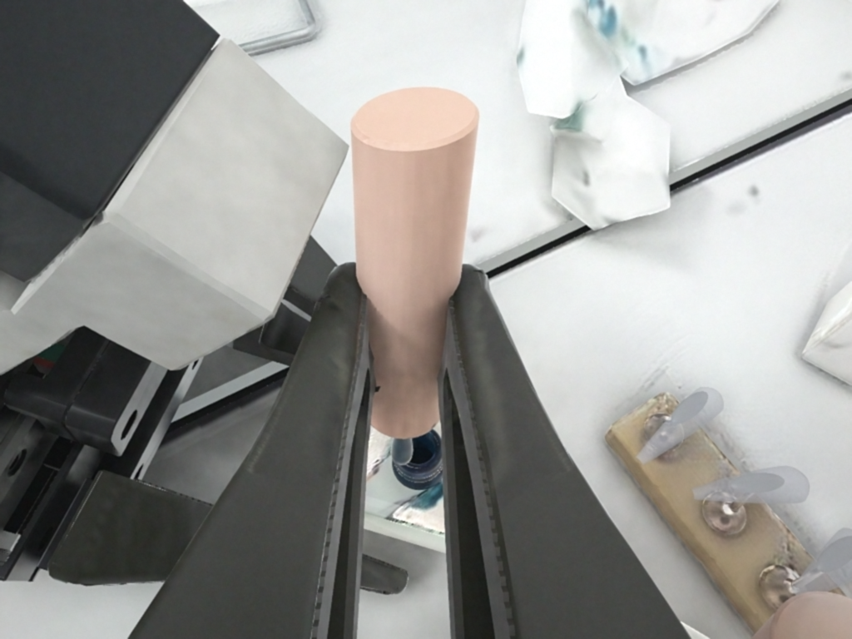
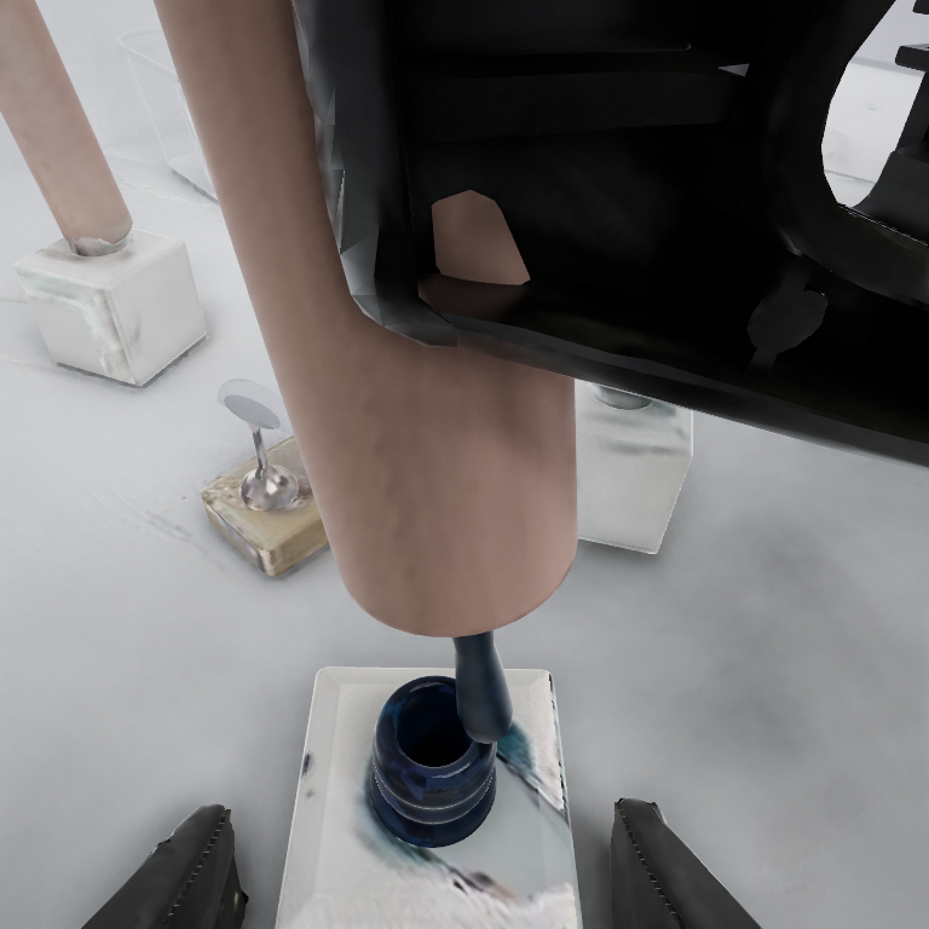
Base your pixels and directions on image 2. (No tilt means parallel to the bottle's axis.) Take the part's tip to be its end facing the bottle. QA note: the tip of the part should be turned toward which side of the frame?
Left
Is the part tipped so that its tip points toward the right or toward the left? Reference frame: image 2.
Its tip points toward the right.
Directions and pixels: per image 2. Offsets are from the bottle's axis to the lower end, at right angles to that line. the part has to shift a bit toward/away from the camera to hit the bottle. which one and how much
away, 2.0 mm
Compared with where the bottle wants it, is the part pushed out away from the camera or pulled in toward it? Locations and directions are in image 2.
Pulled in
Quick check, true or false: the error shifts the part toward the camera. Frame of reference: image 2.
True
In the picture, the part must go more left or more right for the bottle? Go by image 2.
More left
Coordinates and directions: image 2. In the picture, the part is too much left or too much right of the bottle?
Too much right
